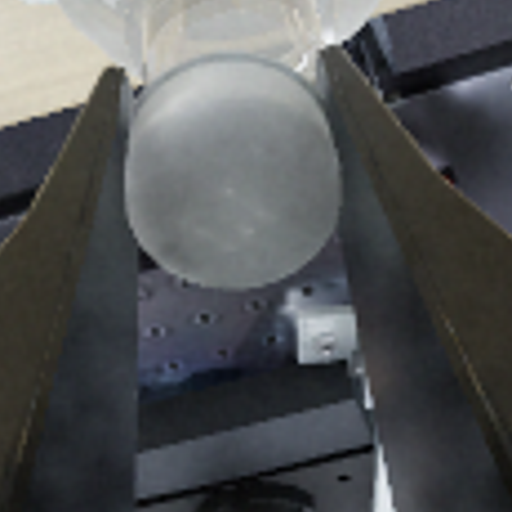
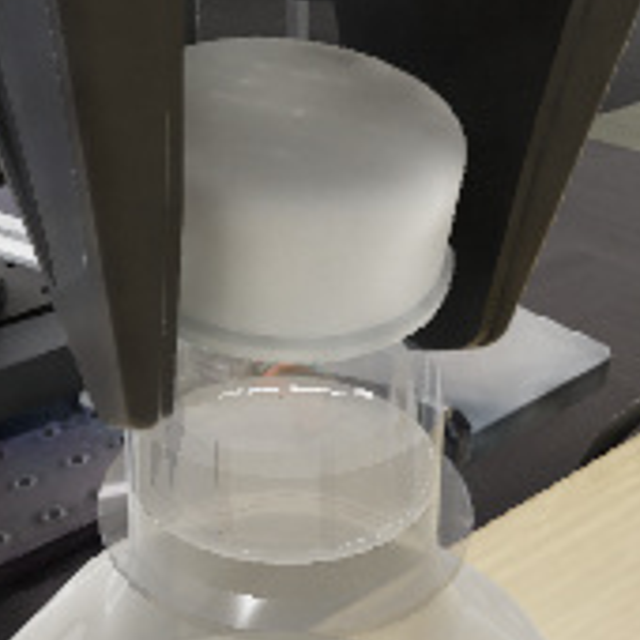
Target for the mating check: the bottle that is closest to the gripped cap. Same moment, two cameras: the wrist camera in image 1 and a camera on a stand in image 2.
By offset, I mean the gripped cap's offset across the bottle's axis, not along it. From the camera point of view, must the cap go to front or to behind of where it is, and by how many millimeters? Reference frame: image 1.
To front, 6 mm
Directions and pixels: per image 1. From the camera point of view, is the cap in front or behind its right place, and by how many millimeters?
Behind, 6 mm
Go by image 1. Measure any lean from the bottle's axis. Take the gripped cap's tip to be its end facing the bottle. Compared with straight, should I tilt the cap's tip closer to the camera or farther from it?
Closer to the camera.
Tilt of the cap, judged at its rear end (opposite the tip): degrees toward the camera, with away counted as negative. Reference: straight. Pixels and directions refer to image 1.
14.3°
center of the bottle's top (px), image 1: (236, 77)
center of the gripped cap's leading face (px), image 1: (229, 153)
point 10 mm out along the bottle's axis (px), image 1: (241, 122)
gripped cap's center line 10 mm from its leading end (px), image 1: (232, 189)
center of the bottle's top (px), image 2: (281, 375)
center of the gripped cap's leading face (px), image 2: (270, 241)
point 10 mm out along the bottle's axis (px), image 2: (281, 260)
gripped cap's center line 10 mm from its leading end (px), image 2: (285, 135)
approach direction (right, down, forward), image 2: [0.04, 0.92, 0.38]
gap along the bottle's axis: 9 mm
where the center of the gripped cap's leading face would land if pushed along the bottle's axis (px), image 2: (271, 338)
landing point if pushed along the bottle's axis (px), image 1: (225, 112)
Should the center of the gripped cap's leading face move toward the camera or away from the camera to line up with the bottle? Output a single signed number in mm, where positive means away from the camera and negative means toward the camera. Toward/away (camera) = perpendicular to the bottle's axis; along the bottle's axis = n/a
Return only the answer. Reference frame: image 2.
-6
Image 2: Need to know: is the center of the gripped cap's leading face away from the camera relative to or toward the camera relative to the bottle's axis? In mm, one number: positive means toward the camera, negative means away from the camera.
-6
